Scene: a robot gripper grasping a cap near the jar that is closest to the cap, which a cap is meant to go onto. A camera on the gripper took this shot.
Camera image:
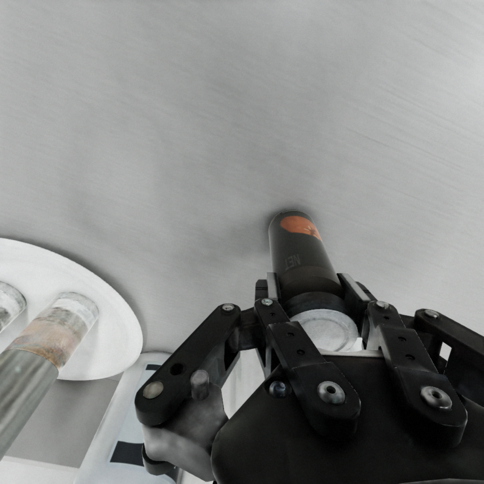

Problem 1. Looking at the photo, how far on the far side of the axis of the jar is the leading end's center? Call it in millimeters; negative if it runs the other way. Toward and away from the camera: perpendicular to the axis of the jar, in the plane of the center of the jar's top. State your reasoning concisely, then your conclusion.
Leading end at (312,318), jar at (309,303)
Gap along the axis ≈ 8.4 mm
Pushed straight on, it lands at (309,307)
Its miss has a component of 4.1 px away from the camera
Scale that way ≈ 1.21 px/mm
Offset = 4.1 / 1.21 = 3.4 mm
So: 3.4
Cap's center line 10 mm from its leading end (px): (316,333)
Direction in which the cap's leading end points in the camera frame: [0.04, -0.52, 0.85]
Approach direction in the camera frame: [0.04, -0.53, 0.85]
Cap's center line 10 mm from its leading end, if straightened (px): (316,333)
